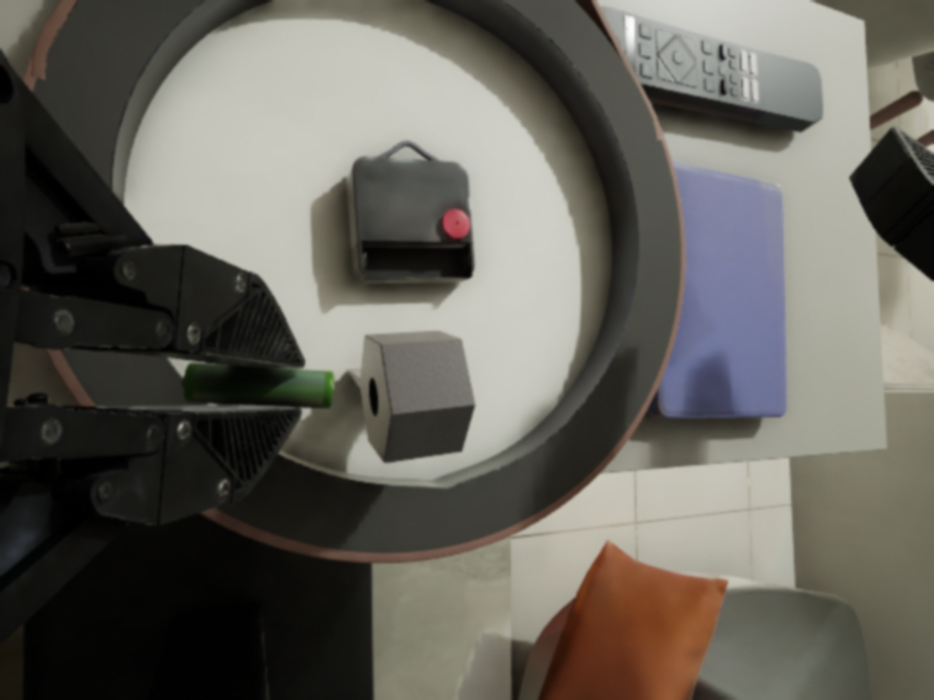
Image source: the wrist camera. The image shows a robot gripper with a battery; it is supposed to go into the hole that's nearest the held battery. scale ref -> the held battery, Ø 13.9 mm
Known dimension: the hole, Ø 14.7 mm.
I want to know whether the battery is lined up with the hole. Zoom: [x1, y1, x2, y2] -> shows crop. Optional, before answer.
[170, 260, 430, 520]
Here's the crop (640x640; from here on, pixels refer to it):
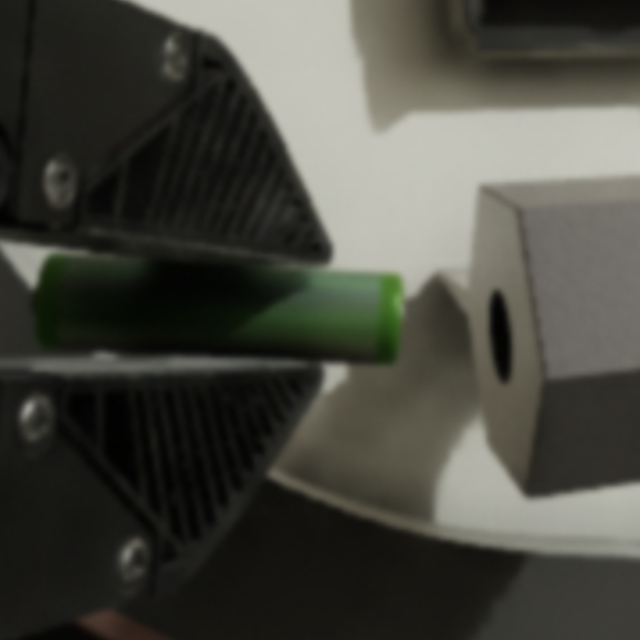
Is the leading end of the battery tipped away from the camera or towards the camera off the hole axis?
towards
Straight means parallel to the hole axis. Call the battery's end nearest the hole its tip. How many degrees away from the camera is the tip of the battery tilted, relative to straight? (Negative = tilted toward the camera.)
-7°
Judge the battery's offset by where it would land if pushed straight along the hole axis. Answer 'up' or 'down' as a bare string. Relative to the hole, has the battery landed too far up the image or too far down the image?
up
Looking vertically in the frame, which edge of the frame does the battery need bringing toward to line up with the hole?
The bottom edge
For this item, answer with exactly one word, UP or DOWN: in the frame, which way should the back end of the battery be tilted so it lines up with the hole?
DOWN
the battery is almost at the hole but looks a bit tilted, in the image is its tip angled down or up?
its tip is angled down.
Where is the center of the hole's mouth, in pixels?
[500, 336]
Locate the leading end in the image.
[401, 319]
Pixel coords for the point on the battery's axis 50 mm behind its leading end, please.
[37, 300]
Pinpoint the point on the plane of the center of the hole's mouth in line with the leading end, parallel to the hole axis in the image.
[498, 310]
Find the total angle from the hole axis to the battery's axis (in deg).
11°
